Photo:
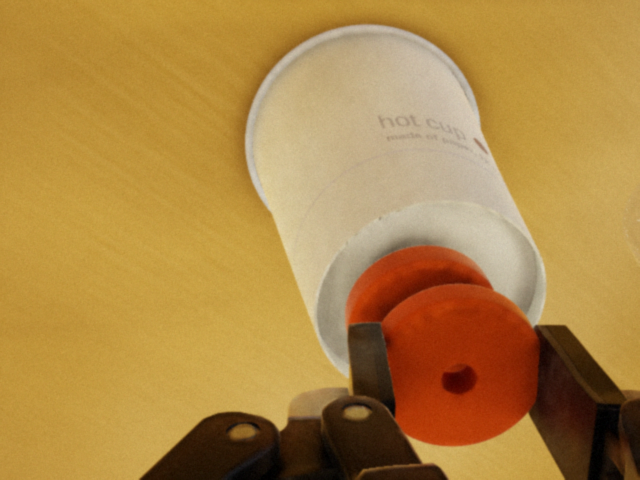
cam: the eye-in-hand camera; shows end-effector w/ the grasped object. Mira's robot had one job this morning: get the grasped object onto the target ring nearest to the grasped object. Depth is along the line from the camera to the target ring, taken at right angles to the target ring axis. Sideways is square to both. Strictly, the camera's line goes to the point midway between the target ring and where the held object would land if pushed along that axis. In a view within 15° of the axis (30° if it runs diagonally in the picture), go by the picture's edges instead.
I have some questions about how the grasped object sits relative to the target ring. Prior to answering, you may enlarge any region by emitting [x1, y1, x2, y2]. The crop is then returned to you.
[240, 120, 600, 480]
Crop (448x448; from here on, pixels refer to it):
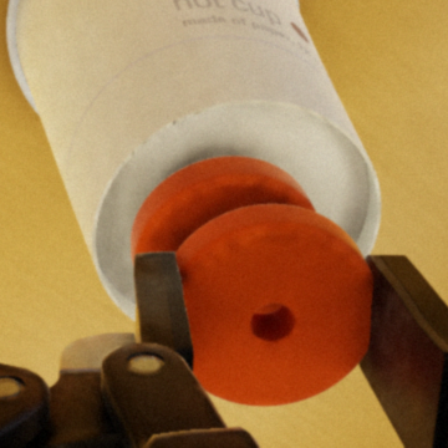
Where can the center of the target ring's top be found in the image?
[232, 262]
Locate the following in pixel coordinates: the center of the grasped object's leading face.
[263, 292]
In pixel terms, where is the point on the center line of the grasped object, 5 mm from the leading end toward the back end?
[267, 307]
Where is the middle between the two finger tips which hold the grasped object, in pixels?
[264, 299]
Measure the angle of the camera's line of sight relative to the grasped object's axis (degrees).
34°
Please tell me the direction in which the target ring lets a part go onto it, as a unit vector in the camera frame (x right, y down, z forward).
[-0.11, -0.49, 0.87]
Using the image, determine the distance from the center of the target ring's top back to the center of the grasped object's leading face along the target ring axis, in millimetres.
12 mm
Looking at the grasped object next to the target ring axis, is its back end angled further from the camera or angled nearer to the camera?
Nearer
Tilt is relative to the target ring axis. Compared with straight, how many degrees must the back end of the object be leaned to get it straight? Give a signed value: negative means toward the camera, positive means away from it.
+7°
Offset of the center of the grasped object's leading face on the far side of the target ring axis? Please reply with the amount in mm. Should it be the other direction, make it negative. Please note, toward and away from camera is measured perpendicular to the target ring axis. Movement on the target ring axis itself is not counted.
-1
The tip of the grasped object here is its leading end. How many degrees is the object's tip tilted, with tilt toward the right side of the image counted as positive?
3°
